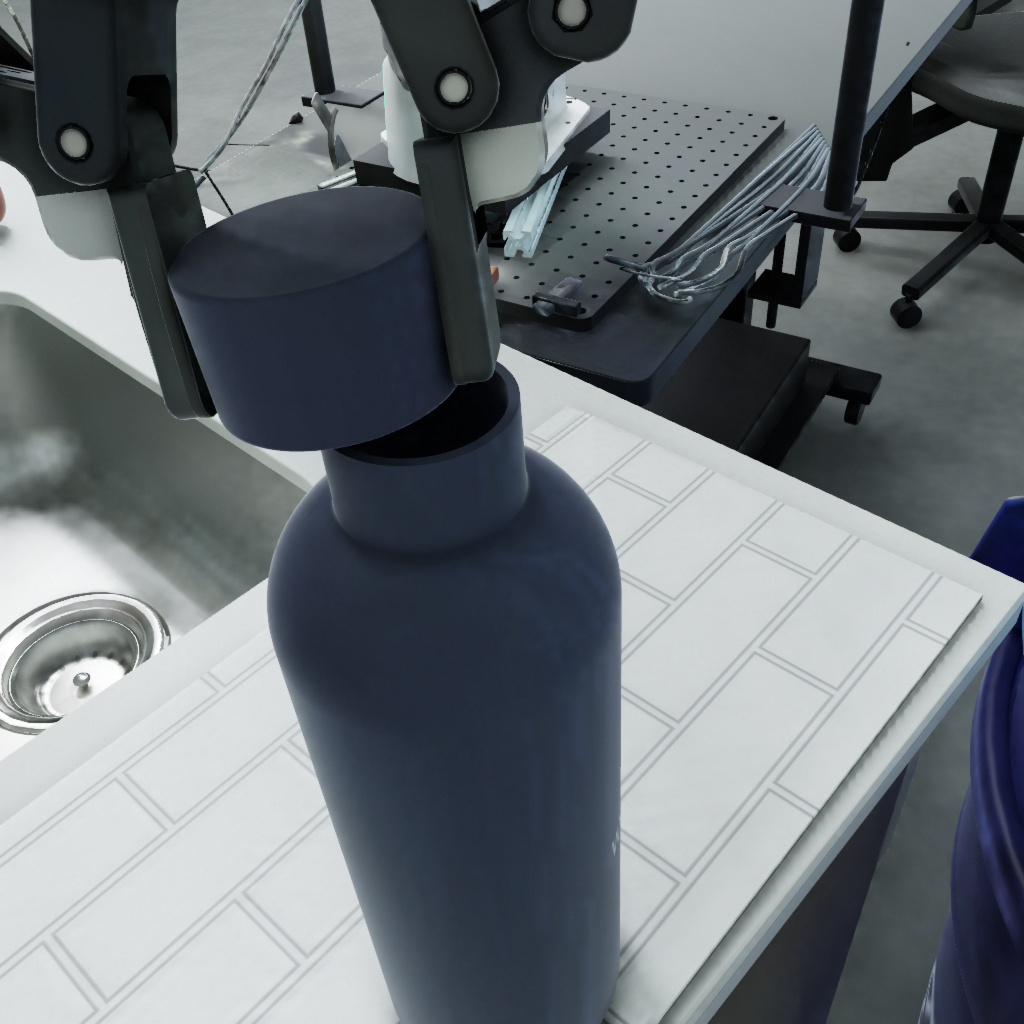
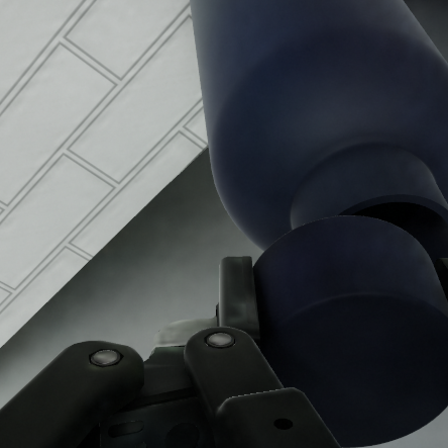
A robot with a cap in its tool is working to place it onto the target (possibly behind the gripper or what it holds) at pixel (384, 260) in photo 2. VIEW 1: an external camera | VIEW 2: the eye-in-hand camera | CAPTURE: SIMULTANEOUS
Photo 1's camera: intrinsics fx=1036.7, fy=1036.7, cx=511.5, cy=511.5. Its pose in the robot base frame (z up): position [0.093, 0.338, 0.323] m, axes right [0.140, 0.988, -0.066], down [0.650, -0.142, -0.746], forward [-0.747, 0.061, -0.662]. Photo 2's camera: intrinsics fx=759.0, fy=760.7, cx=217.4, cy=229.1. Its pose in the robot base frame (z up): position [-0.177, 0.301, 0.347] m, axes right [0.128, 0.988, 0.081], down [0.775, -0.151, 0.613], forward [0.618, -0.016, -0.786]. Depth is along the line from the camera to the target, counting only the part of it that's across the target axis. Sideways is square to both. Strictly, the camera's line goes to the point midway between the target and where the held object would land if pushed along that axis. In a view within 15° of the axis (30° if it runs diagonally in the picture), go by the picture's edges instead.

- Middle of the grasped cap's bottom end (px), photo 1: (343, 382)
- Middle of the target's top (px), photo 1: (417, 401)
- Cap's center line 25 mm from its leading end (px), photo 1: (304, 244)
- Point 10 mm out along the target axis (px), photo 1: (409, 353)
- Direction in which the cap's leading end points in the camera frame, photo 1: [0.15, 0.78, 0.60]
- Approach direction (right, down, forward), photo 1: [0.07, 0.75, 0.66]
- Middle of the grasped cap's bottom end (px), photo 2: (339, 293)
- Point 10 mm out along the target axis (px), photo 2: (395, 289)
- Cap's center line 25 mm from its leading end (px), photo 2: (356, 373)
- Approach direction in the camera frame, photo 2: [-0.08, -0.61, 0.79]
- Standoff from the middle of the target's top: 7.0 mm
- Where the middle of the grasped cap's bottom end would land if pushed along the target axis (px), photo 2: (333, 272)
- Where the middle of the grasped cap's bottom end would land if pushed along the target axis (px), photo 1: (350, 415)
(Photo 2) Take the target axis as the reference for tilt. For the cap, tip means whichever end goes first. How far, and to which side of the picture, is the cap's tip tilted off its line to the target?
3° to the right
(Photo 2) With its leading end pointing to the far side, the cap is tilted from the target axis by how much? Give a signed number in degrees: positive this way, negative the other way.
5
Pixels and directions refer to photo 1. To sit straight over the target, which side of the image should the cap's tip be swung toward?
Left
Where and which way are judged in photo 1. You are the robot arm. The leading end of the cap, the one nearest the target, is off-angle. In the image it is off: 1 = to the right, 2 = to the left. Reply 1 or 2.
1
